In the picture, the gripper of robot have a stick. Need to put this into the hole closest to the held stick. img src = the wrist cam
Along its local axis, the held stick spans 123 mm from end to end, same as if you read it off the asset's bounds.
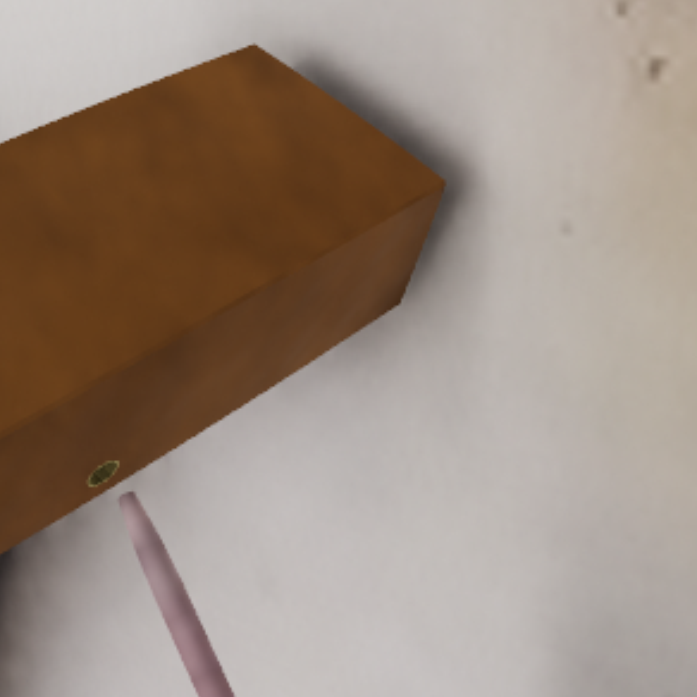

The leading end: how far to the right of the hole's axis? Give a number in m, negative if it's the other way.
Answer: 0.001

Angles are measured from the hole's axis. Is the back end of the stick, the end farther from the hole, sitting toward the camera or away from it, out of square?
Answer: Away from it

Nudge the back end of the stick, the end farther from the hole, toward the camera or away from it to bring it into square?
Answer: Toward the camera

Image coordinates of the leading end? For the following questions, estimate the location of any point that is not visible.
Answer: x=126, y=495

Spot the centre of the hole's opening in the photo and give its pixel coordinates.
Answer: x=103, y=473

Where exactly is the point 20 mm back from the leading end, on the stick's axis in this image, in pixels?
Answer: x=183, y=624

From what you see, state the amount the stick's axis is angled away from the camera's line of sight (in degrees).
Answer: 72 degrees

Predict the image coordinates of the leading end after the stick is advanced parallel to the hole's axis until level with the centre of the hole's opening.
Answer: x=105, y=470
